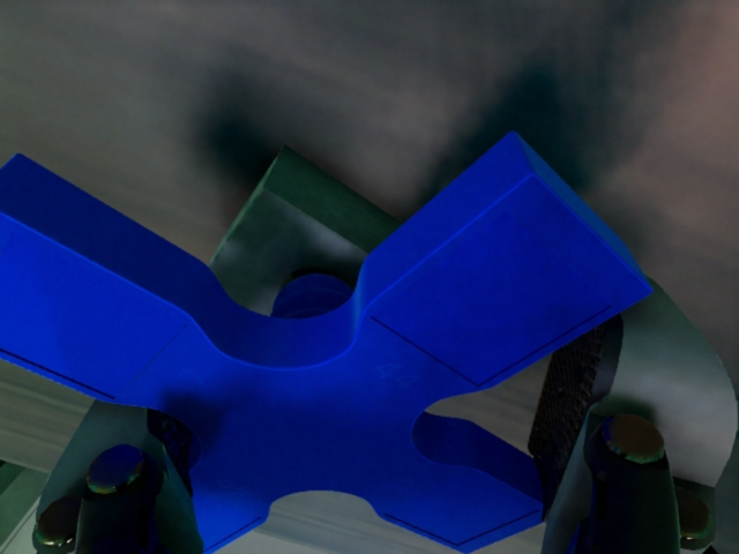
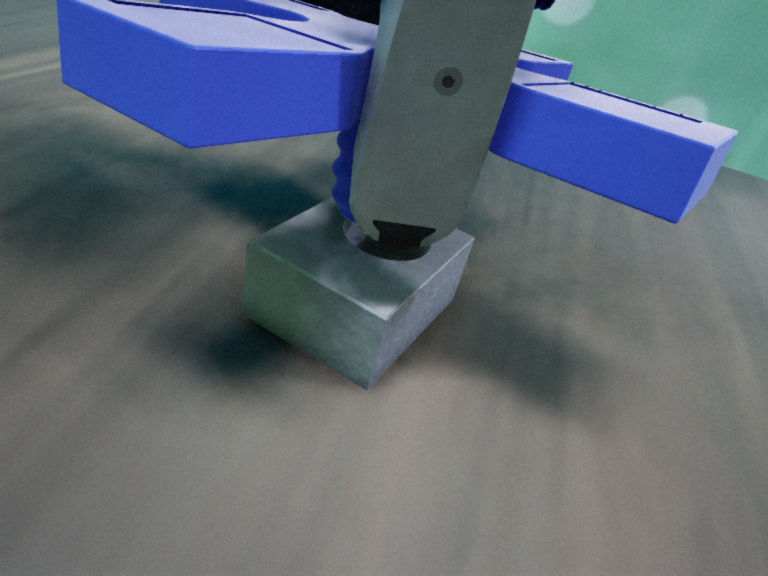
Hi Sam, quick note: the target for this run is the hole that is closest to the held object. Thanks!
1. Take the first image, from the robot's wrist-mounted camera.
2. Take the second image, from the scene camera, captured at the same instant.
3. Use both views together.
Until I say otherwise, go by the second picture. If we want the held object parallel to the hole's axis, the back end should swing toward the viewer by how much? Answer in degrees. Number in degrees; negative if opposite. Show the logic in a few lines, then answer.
If it were straight, the held object would be seen about 61° from end-on
It's seen about 68° from end-on
Its back end leans 68 - 61 = 7° away from the viewer, so its leading end points toward the viewer
Answer: 7
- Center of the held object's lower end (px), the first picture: [319, 297]
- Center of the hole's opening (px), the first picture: [320, 300]
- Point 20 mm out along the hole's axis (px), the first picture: [305, 357]
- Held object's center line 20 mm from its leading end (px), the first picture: [313, 358]
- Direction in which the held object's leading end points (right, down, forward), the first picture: [-0.01, -0.65, 0.76]
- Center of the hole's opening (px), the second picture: [387, 234]
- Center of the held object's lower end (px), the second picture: [371, 214]
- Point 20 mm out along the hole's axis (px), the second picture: [406, 161]
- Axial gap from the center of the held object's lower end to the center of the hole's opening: 4.4 mm
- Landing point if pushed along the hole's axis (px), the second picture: [367, 229]
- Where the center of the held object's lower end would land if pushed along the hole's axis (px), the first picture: [322, 285]
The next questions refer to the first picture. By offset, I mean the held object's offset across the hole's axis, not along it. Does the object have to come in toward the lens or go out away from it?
out
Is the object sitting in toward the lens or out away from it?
in
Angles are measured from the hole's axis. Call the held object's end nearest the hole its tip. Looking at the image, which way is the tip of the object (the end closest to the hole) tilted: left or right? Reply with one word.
left
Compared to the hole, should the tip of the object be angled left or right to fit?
Right.
